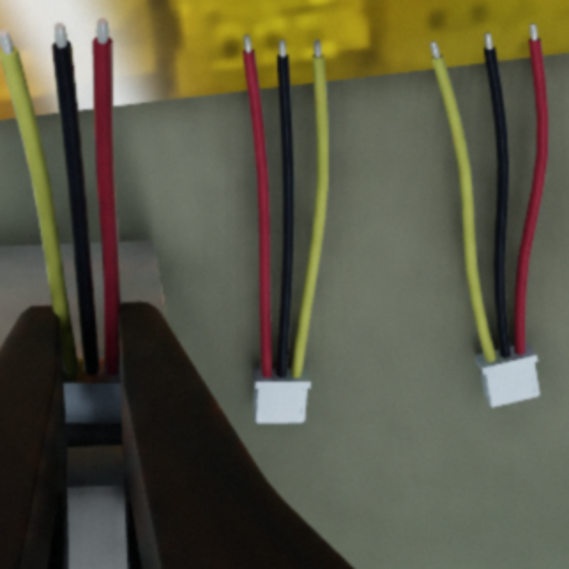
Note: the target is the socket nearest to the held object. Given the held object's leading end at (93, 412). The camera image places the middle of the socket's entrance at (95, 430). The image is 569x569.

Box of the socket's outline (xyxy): [48, 414, 144, 447]
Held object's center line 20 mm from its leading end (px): (87, 267)
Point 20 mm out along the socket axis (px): (88, 235)
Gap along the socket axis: 3.2 mm
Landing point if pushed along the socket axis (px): (94, 443)
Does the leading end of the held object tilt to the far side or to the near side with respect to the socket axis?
Far side
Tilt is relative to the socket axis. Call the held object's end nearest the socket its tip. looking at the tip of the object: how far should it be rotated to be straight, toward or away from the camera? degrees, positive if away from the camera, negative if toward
-22°
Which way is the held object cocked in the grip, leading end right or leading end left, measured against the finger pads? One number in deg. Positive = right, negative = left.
0
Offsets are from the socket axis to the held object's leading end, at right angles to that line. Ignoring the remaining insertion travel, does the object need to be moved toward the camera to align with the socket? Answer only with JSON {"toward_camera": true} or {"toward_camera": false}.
{"toward_camera": false}
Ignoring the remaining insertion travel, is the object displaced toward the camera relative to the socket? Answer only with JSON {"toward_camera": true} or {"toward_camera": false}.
{"toward_camera": true}
